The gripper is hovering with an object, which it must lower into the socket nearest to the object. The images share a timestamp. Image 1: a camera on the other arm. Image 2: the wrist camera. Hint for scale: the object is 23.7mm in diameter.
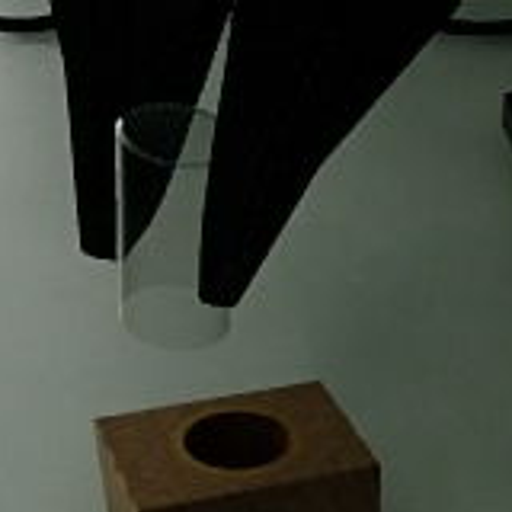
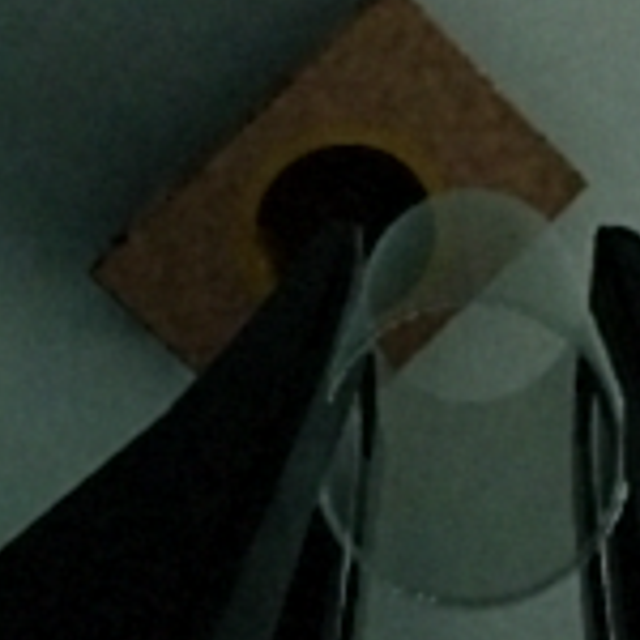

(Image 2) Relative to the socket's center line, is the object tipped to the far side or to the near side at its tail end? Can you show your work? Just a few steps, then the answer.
Leading end at (471, 295)
30 mm back along its center line: (470, 398)
If it were straight, that would be at (524, 416)
The difference has a component of 31.3 px to the near side
At about 11.66 px/mm, that's 31.3 / 11.66 = 2.7 mm
Its tail end leans asin(2.7 / 30) = 5° that way, so its leading end points to the far side
Final answer: near side

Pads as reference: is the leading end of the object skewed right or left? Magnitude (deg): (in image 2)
0°

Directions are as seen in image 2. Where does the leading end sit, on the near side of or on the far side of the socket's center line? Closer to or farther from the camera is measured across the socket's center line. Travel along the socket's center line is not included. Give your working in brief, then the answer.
Image 2: leading end at (471, 295), socket at (346, 233)
Image 1: leading end at (175, 317), socket at (237, 439)
Let g be the gap along the axis, d the offset away from image 2's camera, and s the offset to the right in image 2
s ≈ 12.7 mm
In image 2 it looks 8.2 mm out along the axis: 0.27 g + 0.95 d - 0.16 s = 8.2
In image 1 it looks 26.0 mm out along the axis: 0.85 g + 0.52 d + 0.12 s = 26.0
Solving: g = 26.9 mm, d = 3.1 mm
Final answer: far side

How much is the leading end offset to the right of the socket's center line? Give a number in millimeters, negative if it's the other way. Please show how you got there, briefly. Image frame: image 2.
Leading end at (471, 295), socket at (346, 233)
Gap along the axis ≈ 26.8 mm
Pushed straight in, it lands at (442, 231)
Its miss has a component of 94.1 px right
Scale that way ≈ 7.39 px/mm
Offset = 94.1 / 7.39 = 12.7 mm
Final answer: 12.7

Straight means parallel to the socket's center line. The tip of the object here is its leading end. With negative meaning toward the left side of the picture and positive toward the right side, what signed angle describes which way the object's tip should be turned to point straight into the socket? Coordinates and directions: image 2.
-7°
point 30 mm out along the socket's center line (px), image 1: (229, 316)
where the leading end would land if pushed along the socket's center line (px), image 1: (186, 426)
